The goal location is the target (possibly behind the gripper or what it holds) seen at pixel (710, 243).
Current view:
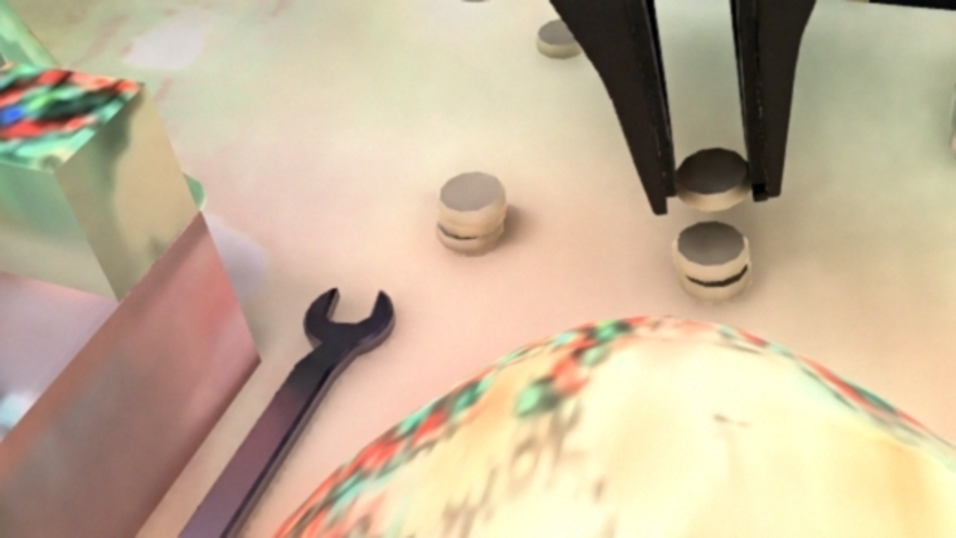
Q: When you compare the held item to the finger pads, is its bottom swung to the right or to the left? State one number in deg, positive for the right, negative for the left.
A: 0
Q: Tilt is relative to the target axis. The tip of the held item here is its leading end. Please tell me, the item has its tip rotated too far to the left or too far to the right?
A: Too far to the right.
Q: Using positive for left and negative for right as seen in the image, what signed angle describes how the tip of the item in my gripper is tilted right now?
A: -5°
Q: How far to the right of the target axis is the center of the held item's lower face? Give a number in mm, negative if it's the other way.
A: 0.6
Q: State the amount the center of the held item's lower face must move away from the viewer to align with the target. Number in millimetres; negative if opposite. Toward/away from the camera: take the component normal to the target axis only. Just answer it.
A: -3.9
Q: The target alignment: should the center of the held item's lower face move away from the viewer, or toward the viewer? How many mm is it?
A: toward, 3.9 mm
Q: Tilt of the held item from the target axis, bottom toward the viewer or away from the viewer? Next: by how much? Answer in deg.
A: away, 4°
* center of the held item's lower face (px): [714, 186]
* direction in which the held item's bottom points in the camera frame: [0.24, 0.67, 0.70]
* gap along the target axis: 12.5 mm
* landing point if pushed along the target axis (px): [713, 231]
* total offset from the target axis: 4.0 mm
